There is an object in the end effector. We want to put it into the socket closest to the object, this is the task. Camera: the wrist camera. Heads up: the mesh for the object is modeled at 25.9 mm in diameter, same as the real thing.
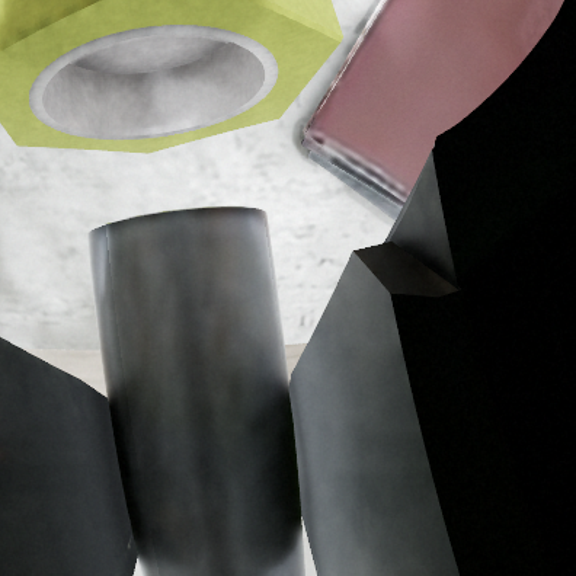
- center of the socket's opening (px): (154, 95)
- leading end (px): (176, 224)
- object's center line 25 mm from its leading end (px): (199, 395)
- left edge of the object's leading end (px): (88, 235)
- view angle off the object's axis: 82 deg
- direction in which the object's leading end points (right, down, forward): [-0.13, -0.98, 0.13]

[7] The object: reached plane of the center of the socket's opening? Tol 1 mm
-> no
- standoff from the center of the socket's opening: 15 mm
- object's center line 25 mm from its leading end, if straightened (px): (202, 395)
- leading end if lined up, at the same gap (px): (170, 209)
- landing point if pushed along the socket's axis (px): (163, 128)

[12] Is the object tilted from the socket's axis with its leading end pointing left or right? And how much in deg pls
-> right, 1 deg

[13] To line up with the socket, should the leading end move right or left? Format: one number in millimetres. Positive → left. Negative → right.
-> 1

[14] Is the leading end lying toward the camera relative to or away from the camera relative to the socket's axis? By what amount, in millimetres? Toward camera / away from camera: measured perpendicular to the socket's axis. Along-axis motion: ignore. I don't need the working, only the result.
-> away, 12 mm
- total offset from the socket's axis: 12 mm
